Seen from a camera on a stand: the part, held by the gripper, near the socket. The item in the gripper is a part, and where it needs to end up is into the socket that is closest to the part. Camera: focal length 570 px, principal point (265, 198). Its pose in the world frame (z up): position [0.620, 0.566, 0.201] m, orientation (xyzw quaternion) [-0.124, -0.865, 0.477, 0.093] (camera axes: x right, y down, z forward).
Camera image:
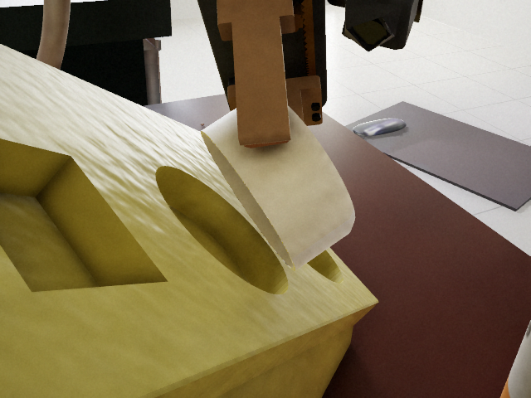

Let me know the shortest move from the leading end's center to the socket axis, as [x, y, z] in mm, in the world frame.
[-2.4, -3.9, -2.3]
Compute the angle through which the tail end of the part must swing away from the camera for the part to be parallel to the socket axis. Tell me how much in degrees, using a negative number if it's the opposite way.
-17
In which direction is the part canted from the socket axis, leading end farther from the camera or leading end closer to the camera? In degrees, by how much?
17° closer
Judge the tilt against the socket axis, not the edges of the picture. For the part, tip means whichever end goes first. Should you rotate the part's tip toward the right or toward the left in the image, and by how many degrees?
Toward the right, 12°
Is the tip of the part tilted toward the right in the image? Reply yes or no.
no
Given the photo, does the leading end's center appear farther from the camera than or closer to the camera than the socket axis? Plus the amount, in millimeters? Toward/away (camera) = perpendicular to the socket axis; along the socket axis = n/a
5.1 mm closer
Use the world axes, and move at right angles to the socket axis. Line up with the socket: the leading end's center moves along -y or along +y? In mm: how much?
3.9 mm -y
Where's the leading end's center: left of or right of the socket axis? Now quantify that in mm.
0.6 mm left
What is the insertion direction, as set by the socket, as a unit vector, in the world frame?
[0.69, 0.00, -0.73]
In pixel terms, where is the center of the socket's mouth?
(224, 227)
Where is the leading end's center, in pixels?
(247, 201)
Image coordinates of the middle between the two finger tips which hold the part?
(276, 191)
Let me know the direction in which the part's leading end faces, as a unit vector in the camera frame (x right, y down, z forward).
[-0.82, 0.56, -0.11]
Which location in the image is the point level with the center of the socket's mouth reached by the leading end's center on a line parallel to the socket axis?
(220, 229)
